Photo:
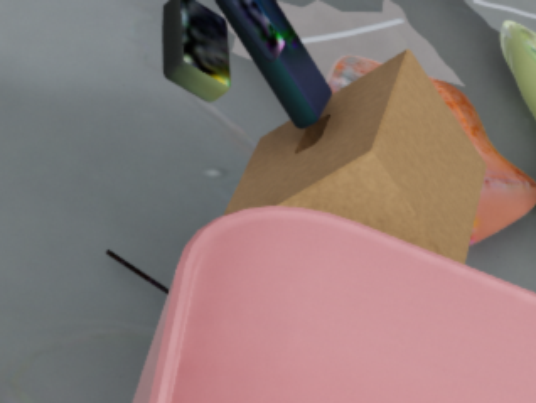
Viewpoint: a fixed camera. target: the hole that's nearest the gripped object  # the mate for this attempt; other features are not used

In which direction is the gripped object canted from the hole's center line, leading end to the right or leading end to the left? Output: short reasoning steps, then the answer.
Leading end at (317,114)
20 mm back along its center line: (265,30)
If it were straight, that would be at (260,33)
The difference has a component of 5.0 px to the right
At about 5.04 px/mm, that's 5.0 / 5.04 = 1.0 mm
Its tail end leans asin(1.0 / 20) = 3° that way, so its leading end points to the left
Final answer: left
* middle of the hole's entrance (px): (312,134)
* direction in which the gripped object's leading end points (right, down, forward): [0.52, 0.76, 0.39]
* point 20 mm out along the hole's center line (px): (256,54)
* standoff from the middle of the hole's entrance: 3.0 mm
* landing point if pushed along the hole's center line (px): (325,126)
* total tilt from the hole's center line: 3°
